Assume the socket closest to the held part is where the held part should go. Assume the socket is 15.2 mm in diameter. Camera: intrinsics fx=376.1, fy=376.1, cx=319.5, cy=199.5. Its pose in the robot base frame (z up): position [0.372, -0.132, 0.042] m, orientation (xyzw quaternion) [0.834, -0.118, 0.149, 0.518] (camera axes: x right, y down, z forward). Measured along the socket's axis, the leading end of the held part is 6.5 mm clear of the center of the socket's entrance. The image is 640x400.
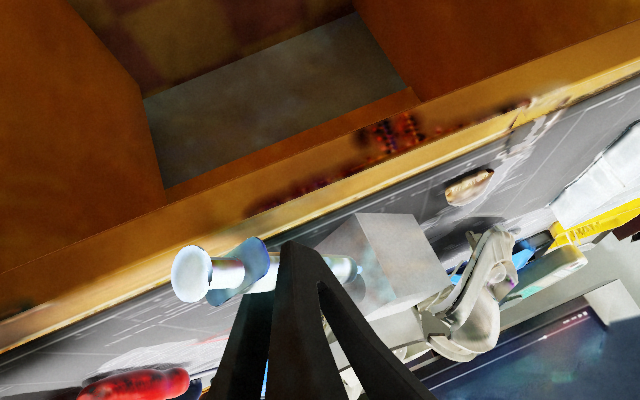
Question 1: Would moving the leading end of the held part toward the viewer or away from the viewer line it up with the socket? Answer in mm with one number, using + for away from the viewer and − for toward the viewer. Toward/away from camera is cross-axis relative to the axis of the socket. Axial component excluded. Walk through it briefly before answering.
Leading end at [359, 269], socket at [352, 287]
Gap along the axis ≈ 6.5 mm
Pushed straight in, it lands at [368, 267]
Its miss has a component of 19.6 px toward the viewer
Scale that way ≈ 1.74 px/mm
Offset = 19.6 / 1.74 = 11.3 mm
=> 11.3

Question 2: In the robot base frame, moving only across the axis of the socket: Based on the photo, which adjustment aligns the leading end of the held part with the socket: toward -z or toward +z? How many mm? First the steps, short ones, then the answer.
Move toward the bottom of the picture ≈ 7.1 mm, along [-0.21, -0.23, 0.95]
Move away from the viewer ≈ 11.2 mm, along [-0.65, -0.70, -0.32]
z: 7.1 × 0.95 + 11.2 × -0.32 = 3.2 mm
=> 3.2 mm +z

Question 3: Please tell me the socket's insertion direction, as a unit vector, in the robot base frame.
[0.73, -0.68, 0.00]

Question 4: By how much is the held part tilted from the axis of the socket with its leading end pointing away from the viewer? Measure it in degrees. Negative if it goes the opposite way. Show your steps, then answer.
If it were straight, the held part would be seen about 40° from end-on
It's seen about 27° from end-on
Its tail end leans 40 - 27 = 13° toward the viewer, so its leading end points away from the viewer
=> 13

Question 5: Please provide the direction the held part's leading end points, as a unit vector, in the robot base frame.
[0.55, -0.83, -0.03]

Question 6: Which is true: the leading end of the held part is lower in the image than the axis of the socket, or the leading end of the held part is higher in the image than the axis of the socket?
Higher

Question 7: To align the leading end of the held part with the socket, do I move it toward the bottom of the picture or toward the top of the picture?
Down

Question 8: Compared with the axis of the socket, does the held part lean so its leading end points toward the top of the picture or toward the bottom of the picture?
Down

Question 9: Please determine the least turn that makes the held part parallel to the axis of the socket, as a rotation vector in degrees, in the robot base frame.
[-1, -1, 14]

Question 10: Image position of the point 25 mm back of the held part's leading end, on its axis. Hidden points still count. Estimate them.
[328, 269]

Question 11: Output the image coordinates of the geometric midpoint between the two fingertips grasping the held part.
[285, 256]

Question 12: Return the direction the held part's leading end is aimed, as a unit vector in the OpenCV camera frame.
[0.54, 0.14, 0.83]

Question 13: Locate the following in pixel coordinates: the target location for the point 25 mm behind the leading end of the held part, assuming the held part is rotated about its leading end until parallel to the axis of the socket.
[316, 275]

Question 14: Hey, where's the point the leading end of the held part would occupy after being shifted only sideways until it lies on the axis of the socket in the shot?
[342, 289]
